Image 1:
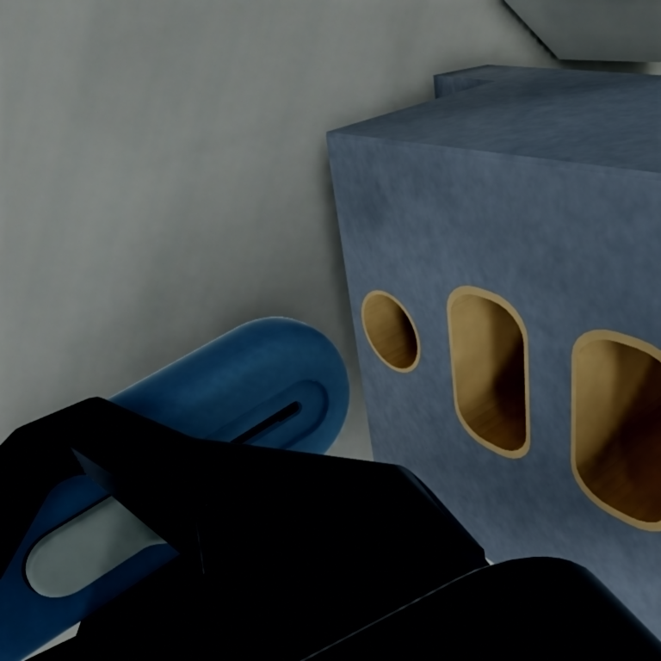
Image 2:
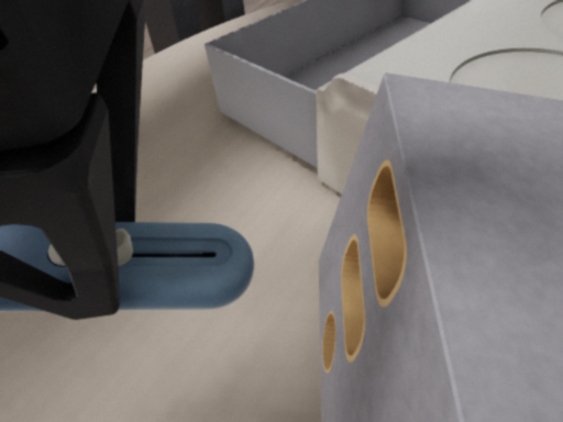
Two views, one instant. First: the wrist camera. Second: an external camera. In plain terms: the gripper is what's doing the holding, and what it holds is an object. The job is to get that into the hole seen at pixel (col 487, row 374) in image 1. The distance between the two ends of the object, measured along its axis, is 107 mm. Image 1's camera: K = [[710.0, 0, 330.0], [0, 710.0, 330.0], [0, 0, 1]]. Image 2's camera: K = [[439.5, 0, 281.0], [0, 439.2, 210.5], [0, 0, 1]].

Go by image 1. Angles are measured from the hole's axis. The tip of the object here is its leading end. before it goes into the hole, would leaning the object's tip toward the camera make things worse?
yes

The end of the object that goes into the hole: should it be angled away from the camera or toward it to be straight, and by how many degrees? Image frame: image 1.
Away from the camera, 6°

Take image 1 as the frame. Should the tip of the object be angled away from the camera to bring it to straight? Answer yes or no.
yes

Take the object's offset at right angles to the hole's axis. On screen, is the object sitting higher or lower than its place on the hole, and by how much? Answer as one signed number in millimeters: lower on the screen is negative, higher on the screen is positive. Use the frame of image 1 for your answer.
+17 mm

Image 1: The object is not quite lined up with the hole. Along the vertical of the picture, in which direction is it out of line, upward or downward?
Upward

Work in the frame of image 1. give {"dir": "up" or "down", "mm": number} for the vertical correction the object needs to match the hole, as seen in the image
{"dir": "down", "mm": 17}

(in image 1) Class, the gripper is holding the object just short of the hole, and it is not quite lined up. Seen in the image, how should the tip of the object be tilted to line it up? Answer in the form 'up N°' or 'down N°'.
down 4°
